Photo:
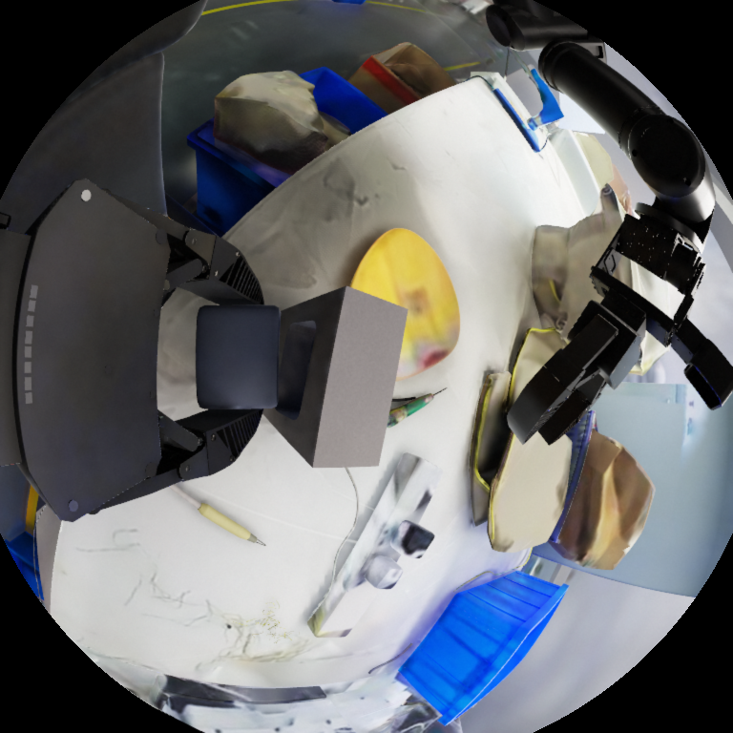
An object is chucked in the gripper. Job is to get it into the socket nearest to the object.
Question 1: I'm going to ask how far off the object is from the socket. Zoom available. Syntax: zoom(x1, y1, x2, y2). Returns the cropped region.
zoom(150, 250, 390, 490)
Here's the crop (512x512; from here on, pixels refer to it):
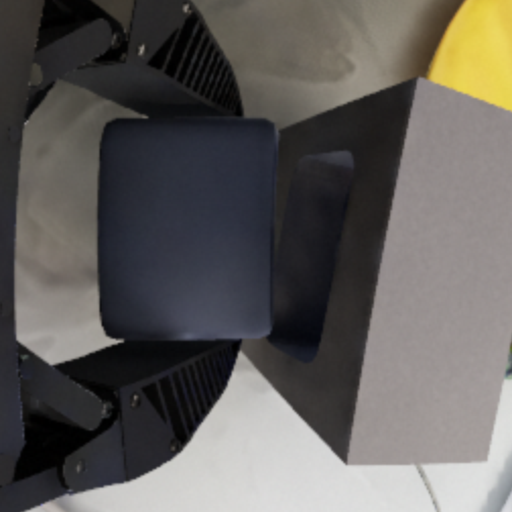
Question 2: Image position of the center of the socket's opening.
(302, 253)
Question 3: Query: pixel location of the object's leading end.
(270, 229)
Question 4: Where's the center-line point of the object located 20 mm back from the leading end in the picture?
(205, 228)
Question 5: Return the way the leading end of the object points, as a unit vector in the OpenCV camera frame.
[0.93, 0.01, 0.36]
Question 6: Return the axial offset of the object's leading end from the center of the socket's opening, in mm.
11.8
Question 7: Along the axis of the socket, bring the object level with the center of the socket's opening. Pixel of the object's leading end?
(306, 236)
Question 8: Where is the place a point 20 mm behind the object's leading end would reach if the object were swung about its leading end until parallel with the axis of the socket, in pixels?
(207, 216)
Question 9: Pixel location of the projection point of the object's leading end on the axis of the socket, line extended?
(267, 247)
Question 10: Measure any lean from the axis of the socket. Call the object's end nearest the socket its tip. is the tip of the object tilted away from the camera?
no
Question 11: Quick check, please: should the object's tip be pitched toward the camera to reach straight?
No
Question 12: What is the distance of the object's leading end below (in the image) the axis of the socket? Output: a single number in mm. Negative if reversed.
-5.5
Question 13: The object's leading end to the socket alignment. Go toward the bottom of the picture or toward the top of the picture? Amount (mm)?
5.5 mm down
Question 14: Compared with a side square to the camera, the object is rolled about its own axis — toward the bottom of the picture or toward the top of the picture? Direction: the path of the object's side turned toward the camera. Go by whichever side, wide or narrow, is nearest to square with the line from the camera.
Down
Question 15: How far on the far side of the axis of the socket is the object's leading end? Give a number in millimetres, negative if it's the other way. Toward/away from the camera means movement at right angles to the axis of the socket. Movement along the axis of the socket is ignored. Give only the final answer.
-0.2
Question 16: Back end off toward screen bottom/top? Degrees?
Toward screen bottom, 9°
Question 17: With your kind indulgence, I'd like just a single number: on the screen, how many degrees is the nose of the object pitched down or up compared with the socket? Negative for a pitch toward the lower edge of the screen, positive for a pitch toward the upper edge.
+9°
